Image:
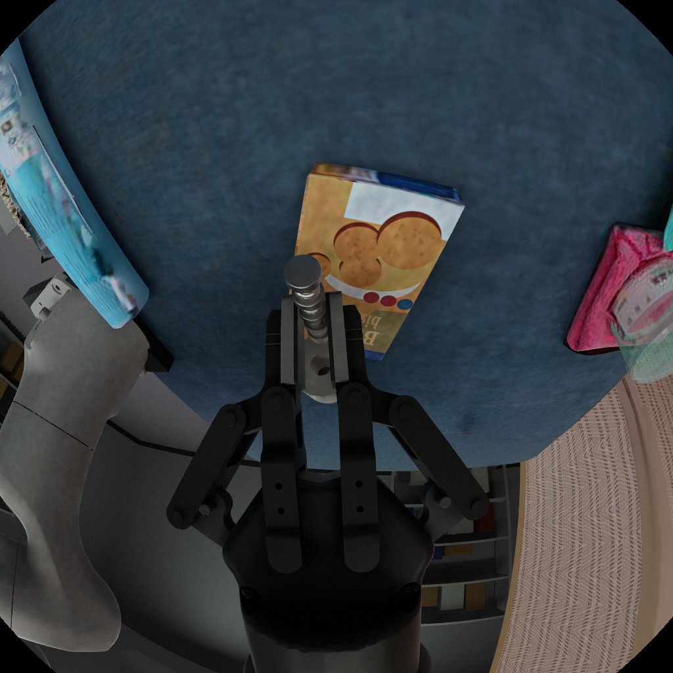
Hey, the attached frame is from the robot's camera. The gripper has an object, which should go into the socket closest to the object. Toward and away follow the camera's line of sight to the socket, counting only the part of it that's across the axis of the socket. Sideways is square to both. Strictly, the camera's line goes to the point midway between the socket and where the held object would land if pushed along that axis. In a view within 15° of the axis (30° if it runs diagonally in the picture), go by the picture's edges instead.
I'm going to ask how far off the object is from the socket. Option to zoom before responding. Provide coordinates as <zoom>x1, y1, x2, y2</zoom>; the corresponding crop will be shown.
<zoom>290, 270, 390, 370</zoom>
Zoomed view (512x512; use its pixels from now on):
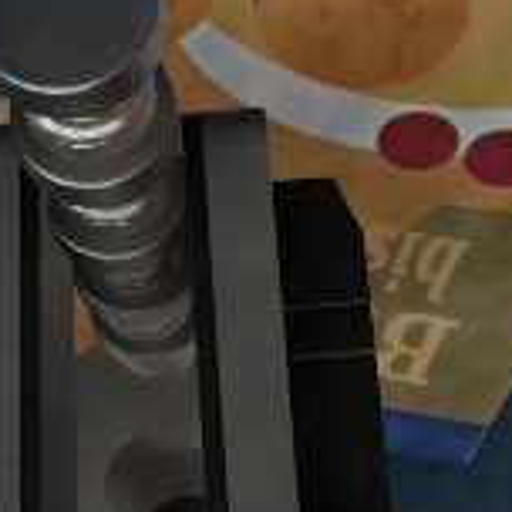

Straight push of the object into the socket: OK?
Not yet. Swing the object's back end 3.8° away from the camera, pivoting on its leading end. Move the object 7 mm left and 9 mm toward the camera. Then push it straight in.

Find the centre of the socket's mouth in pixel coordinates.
x=158, y=485

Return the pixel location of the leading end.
x=159, y=342

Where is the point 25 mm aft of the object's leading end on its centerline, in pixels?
x=140, y=276

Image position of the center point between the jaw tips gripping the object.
x=124, y=237

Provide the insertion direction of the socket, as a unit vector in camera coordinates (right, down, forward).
[0.07, 0.30, 0.95]

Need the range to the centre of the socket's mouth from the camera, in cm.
18.8 cm

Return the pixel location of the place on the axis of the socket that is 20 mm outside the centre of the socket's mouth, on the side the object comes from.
x=137, y=446

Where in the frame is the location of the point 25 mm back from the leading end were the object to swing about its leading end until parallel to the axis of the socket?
x=128, y=262

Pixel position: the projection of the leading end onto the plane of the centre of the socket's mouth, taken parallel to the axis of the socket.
x=180, y=396
